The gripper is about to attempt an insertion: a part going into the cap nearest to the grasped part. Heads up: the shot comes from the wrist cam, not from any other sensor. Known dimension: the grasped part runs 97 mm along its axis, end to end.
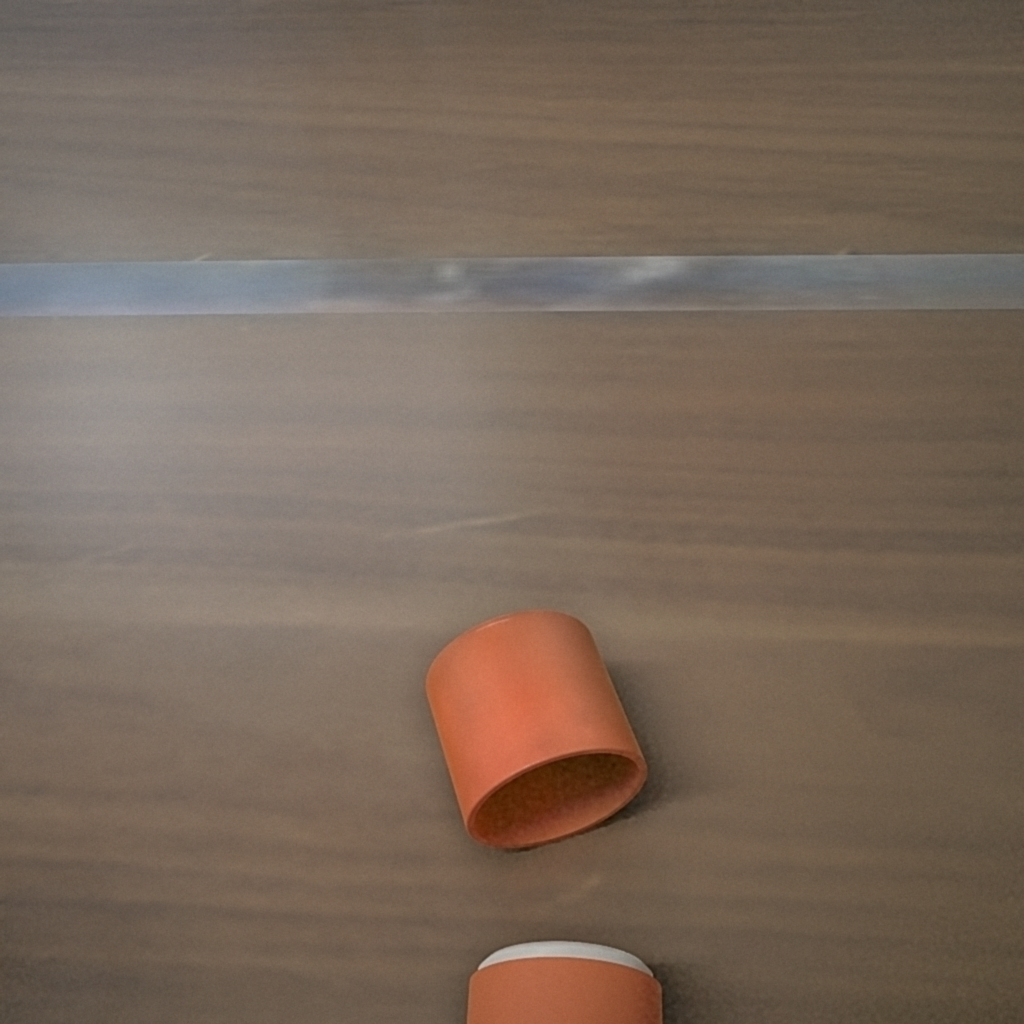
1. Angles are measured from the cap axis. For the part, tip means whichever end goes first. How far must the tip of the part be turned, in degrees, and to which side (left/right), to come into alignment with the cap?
20 degrees, left
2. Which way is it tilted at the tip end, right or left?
right
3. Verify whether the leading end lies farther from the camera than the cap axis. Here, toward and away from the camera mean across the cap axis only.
No
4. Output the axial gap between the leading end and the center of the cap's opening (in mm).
23
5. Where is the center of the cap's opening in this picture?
x=558, y=800
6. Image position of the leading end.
x=565, y=967
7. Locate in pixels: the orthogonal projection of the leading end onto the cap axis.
x=612, y=952
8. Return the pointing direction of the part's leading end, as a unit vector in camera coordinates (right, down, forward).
[0.05, -0.79, 0.61]
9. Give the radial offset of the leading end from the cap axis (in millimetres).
6
